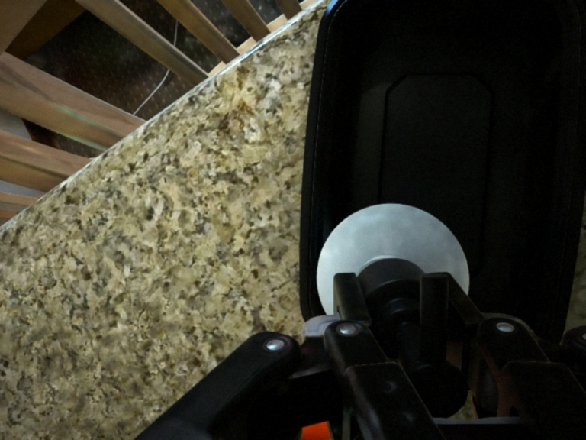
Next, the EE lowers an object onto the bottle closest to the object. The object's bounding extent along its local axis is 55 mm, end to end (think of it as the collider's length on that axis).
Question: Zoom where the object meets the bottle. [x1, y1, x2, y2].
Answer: [250, 190, 470, 410]
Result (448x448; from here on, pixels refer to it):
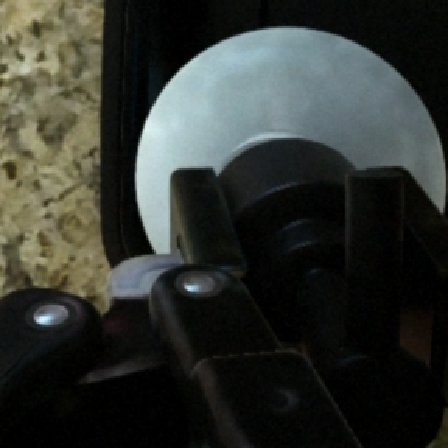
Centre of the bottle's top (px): (274, 204)
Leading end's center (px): (286, 212)
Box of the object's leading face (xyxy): [204, 136, 368, 285]
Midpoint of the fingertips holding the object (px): (285, 216)
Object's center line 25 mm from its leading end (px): (319, 287)
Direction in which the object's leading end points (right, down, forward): [0.00, -0.28, 0.96]
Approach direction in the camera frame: [0.24, 0.00, 0.97]
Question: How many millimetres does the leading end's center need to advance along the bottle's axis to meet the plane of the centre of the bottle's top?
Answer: Unclear from nearly end-on: probably 0 to 20 mm. A look from the side would help.
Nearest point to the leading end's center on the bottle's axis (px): (269, 214)
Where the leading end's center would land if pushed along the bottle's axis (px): (290, 202)
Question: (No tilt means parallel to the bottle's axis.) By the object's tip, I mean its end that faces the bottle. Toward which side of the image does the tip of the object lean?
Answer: Left
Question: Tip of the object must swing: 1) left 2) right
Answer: 2
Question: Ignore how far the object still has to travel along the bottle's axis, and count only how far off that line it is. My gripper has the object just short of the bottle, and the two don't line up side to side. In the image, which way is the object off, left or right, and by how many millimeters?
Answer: Right, 2.8 mm
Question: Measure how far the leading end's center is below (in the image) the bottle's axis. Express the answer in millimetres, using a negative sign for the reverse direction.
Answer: -0.4
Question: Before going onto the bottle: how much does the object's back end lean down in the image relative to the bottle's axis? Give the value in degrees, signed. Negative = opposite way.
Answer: +17
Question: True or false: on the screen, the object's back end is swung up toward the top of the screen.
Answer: False
